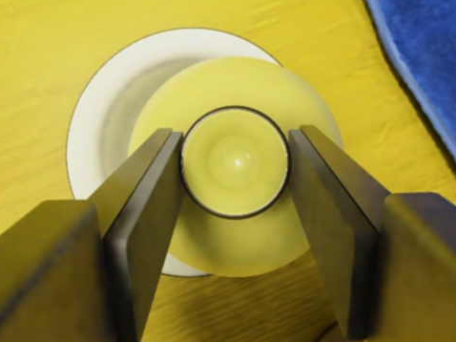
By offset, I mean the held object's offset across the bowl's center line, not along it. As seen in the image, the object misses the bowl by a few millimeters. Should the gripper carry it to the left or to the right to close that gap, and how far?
To the left, 14.9 mm
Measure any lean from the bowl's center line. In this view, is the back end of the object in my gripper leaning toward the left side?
Yes
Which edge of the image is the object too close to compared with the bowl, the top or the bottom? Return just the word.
bottom
